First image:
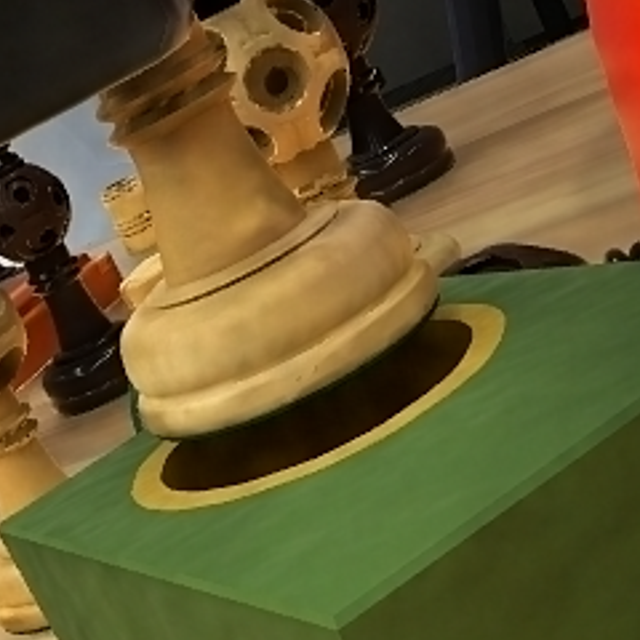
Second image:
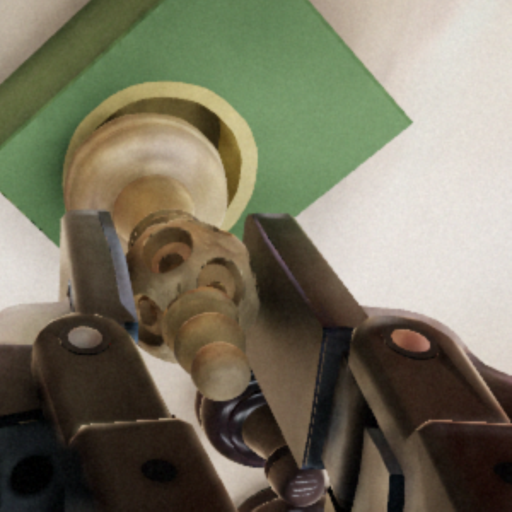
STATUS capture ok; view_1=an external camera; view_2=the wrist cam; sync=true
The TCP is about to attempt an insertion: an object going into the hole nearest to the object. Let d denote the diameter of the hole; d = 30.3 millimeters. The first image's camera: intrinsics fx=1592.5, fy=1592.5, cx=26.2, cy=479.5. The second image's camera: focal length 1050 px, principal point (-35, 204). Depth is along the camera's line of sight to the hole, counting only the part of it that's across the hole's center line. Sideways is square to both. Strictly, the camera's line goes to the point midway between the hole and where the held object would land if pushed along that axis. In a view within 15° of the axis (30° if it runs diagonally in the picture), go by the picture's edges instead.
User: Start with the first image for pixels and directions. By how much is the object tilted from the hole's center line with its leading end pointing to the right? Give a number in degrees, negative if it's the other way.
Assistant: 0
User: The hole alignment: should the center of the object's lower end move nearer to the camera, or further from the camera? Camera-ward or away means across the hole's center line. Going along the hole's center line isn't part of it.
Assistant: Nearer
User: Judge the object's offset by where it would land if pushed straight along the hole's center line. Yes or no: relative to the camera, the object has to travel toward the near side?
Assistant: Yes
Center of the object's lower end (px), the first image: (293, 363)
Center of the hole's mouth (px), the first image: (312, 402)
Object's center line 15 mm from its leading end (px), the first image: (221, 217)
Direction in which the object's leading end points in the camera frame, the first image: [0.47, 0.85, 0.23]
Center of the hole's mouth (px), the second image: (159, 173)
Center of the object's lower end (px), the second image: (142, 185)
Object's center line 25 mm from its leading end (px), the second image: (166, 245)
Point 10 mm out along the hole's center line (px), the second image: (169, 194)
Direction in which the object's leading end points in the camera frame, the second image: [0.00, -0.40, 0.91]
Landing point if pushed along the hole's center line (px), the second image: (140, 179)
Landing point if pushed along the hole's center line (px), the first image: (307, 392)
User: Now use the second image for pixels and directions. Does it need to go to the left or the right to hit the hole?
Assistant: right
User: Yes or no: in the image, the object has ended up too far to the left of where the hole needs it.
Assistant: Yes
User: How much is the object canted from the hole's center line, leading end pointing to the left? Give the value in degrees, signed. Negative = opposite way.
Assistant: 0
